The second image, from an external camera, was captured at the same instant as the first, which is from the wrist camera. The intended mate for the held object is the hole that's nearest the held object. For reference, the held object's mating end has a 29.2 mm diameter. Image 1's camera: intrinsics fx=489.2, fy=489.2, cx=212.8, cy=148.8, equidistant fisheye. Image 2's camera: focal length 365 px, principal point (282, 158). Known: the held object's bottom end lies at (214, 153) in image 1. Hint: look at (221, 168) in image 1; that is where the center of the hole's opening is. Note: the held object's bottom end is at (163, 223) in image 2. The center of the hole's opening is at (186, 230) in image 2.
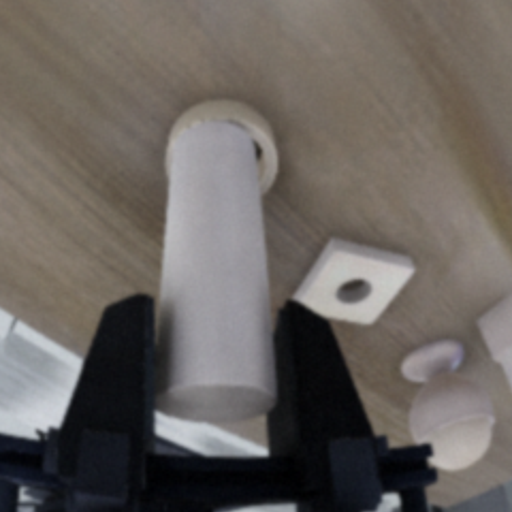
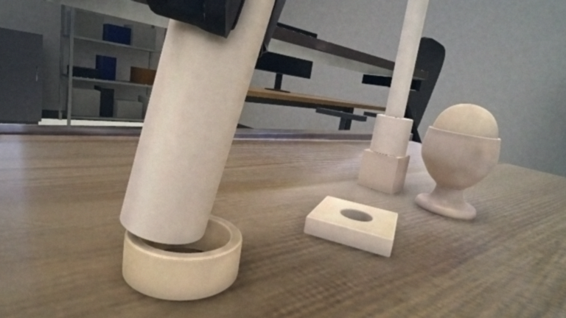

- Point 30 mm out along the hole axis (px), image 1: (221, 220)
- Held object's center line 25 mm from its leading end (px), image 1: (214, 206)
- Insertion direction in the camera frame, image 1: [0.01, -0.52, 0.86]
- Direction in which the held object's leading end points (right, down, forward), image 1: [-0.01, -0.65, 0.76]
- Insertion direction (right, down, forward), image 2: [-0.15, 0.97, 0.20]
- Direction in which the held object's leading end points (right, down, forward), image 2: [-0.31, 0.93, 0.18]
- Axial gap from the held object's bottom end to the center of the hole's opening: 2.5 mm
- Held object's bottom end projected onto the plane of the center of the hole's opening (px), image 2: (163, 230)
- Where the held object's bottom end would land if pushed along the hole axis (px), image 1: (214, 150)
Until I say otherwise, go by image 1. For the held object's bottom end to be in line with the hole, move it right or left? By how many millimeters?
2.7 mm right
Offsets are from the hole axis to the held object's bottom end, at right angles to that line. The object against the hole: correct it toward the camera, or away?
away
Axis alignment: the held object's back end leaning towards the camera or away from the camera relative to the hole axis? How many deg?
9° away
